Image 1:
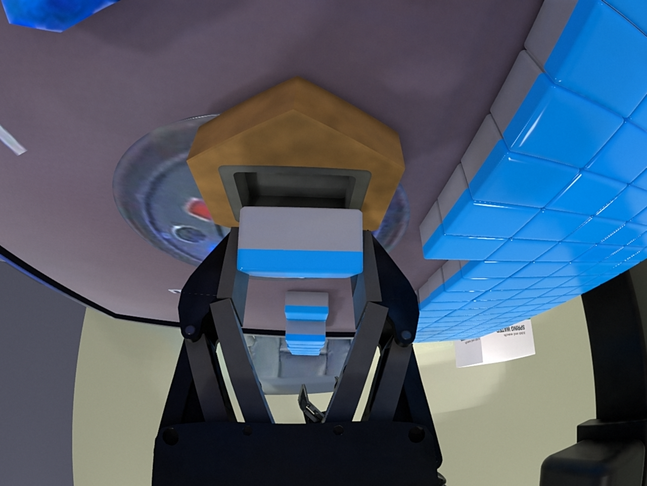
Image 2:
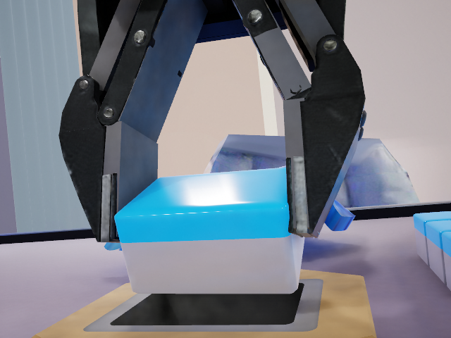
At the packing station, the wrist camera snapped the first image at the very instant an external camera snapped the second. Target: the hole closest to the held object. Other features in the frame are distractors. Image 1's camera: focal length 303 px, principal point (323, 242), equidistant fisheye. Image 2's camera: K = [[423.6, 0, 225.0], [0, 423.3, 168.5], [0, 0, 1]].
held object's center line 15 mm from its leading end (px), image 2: (216, 222)
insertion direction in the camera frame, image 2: [0.10, 0.99, -0.01]
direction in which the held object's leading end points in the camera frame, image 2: [0.15, 0.95, 0.27]
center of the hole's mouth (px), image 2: (214, 302)
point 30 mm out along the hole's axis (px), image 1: (290, 255)
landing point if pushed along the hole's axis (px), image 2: (227, 299)

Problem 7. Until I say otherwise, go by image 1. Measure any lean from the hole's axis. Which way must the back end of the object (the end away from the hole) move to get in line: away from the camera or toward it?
Toward it
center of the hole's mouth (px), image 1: (294, 199)
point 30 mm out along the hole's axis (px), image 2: (205, 210)
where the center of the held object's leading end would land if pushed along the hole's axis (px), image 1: (302, 197)
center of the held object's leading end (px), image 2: (224, 264)
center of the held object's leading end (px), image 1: (301, 217)

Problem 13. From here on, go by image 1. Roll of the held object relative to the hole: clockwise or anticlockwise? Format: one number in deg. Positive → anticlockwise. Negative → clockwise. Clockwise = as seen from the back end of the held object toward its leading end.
-1
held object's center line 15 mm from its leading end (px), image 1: (300, 249)

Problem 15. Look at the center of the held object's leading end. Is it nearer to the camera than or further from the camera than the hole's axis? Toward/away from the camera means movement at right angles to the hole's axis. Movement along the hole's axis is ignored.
nearer

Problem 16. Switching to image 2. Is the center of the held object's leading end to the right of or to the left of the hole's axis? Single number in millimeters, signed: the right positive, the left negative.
4

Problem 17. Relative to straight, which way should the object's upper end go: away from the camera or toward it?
Its upper end should go away from the camera.

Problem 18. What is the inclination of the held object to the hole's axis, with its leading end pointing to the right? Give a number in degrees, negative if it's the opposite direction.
4

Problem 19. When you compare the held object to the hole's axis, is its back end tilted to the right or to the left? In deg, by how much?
4° left
